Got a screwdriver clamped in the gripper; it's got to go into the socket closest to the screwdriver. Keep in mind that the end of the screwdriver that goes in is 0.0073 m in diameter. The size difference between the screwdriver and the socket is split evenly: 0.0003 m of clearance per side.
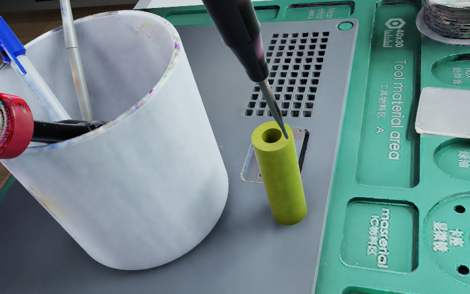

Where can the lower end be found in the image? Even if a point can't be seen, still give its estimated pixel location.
[287, 139]
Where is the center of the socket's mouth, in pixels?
[271, 135]
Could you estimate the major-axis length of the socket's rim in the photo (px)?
21 px
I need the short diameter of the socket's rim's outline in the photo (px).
14 px
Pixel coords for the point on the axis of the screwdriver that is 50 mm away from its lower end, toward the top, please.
[243, 38]
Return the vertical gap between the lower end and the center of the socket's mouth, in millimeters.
0.9 mm
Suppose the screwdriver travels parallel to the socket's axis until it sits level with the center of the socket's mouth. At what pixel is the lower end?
[287, 140]
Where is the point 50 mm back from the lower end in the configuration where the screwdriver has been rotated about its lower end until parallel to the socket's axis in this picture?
[264, 25]
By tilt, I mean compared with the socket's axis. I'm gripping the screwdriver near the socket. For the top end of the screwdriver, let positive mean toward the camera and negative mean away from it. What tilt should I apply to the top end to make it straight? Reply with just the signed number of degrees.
-3
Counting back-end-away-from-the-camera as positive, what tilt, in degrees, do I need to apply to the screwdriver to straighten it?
3 degrees
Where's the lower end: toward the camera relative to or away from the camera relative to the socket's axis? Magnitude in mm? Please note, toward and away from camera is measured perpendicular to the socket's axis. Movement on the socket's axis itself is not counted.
Toward, 4.5 mm
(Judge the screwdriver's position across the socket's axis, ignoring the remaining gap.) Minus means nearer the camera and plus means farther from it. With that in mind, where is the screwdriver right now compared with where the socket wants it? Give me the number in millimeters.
-4.5 mm
